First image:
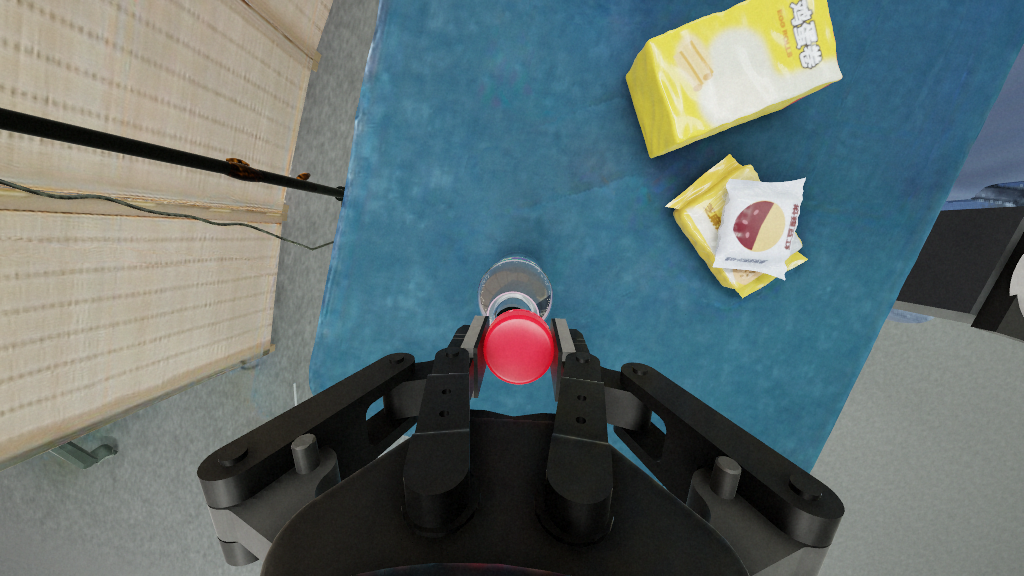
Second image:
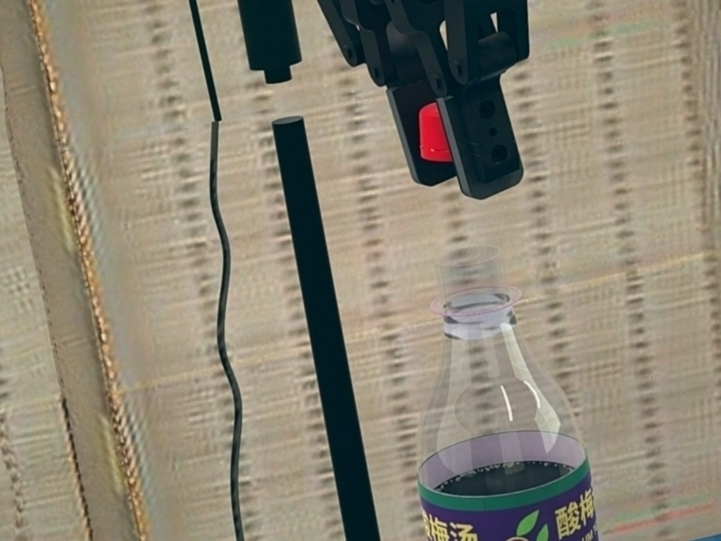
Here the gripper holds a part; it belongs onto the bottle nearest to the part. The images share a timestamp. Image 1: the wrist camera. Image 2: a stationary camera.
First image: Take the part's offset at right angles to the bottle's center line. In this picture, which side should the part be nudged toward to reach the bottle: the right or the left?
It should be nudged toward the left.

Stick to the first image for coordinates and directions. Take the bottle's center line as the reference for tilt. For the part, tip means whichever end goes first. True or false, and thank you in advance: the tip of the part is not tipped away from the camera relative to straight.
False

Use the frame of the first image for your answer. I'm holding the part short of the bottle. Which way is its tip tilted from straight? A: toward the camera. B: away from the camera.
B

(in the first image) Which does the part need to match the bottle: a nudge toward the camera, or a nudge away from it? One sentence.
It needs a nudge away from the camera.
